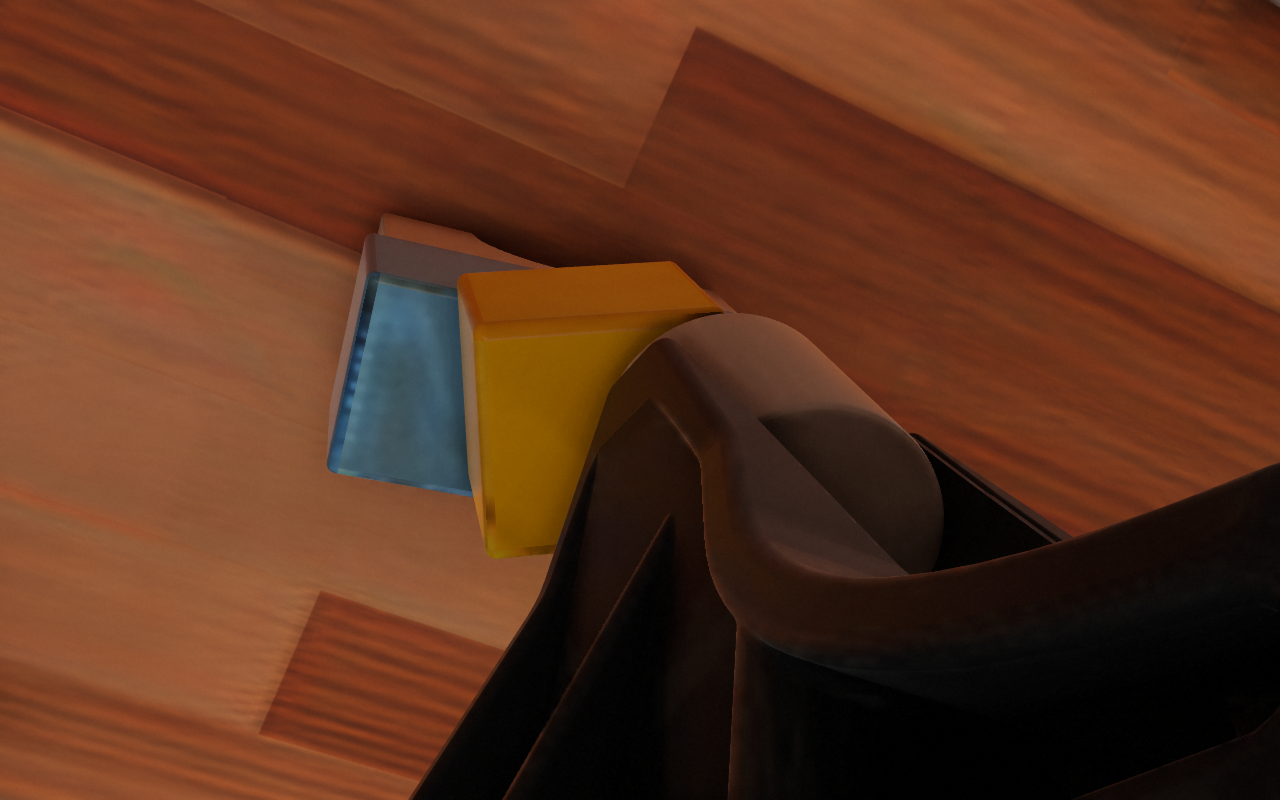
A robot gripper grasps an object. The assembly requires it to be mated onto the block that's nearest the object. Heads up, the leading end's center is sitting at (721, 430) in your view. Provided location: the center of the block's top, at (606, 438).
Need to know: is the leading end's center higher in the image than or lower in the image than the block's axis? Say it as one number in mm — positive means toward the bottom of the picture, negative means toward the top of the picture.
-1.6
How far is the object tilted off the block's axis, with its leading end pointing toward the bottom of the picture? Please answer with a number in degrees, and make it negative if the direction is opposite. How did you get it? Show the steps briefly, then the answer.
Leading end at (721, 430)
10 mm back along its center line: (746, 463)
If it were straight, that would be at (743, 459)
The difference has a component of 4.6 px toward the bottom of the picture
At about 8.57 px/mm, that's 4.6 / 8.57 = 0.5 mm
Its rear end leans asin(0.5 / 10) = 3° that way, so its leading end points toward the top of the picture
=> -3
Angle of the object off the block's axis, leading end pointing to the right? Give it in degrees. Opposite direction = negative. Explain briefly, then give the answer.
Leading end at (721, 430)
10 mm back along its center line: (746, 463)
If it were straight, that would be at (743, 459)
The difference has a component of 2.5 px to the right
At about 8.85 px/mm, that's 2.5 / 8.85 = 0.3 mm
Its rear end leans asin(0.3 / 10) = 2° that way, so its leading end points to the left
=> -2
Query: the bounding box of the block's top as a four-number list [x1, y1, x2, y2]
[472, 309, 730, 564]
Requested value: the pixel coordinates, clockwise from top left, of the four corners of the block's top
(472, 327), (730, 309), (730, 540), (486, 564)
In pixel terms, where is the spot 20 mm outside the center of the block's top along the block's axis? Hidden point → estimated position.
(639, 500)
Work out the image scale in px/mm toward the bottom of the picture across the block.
8.0
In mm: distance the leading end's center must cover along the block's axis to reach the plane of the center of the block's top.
4.3 mm
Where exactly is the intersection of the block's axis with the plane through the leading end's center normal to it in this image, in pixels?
(613, 450)
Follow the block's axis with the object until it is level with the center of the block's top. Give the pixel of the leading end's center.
(712, 419)
